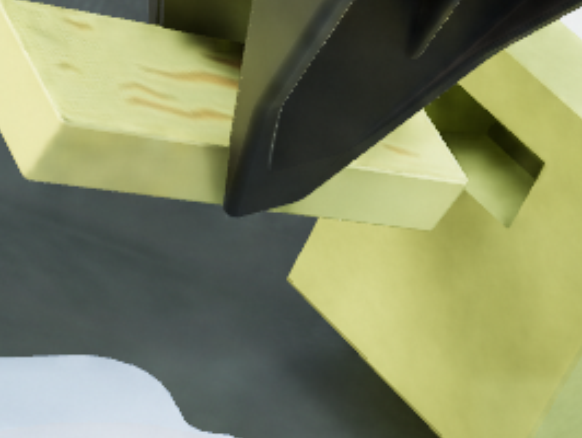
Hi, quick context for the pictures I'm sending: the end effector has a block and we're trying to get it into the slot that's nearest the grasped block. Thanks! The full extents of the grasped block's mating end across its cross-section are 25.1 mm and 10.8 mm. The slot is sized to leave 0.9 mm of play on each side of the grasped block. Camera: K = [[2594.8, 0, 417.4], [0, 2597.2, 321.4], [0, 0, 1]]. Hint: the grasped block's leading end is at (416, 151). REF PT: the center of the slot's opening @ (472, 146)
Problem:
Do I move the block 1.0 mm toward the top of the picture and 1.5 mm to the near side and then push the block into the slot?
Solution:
No. Swing the block's rear end 5° toward the bottom of the picture and 5° to the near side, pivoting on its leading end. Twist it 10° counterclockwise, as seen from its rear end. Then make that move, and guide it straight in.
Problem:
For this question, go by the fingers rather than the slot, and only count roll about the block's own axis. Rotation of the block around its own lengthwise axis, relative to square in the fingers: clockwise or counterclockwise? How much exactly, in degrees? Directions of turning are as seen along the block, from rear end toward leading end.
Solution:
Counterclockwise, 1°
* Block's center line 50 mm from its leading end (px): (161, 110)
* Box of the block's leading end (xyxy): [363, 70, 472, 233]
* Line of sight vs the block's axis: 47°
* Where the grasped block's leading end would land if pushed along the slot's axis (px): (465, 152)
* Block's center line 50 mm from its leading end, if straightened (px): (179, 143)
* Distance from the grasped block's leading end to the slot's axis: 1.8 mm
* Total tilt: 7°
